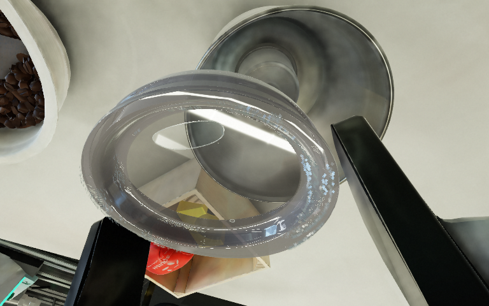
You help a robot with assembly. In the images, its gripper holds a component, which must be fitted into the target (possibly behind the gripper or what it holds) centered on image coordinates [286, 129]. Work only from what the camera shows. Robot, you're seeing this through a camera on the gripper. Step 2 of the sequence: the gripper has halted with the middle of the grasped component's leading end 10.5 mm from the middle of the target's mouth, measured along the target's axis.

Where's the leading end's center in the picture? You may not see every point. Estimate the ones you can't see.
[217, 169]
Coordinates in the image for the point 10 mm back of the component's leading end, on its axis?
[214, 190]
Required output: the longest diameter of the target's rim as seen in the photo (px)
207
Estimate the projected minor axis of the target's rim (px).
181
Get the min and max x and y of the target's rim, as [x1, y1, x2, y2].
[188, 12, 390, 200]
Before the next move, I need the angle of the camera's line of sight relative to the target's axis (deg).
27
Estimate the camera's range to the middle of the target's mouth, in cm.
8.1 cm
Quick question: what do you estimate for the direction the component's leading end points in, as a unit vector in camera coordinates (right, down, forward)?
[-0.01, -0.65, 0.76]
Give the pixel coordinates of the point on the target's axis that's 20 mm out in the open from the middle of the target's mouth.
[297, 157]
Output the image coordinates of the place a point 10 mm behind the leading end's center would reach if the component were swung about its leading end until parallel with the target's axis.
[214, 187]
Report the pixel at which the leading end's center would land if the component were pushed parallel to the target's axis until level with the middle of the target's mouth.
[220, 154]
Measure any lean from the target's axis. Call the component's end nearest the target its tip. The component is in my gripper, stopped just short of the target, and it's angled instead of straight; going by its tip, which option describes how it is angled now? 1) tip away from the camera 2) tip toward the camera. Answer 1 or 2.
2
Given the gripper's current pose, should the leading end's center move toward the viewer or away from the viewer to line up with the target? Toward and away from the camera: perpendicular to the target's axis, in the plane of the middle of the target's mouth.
Toward
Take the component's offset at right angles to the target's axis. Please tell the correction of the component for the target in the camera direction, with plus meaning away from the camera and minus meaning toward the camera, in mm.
-9.7 mm
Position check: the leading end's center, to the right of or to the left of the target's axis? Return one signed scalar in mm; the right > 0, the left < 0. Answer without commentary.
-27.2
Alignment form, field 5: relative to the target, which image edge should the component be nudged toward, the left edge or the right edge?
Right edge
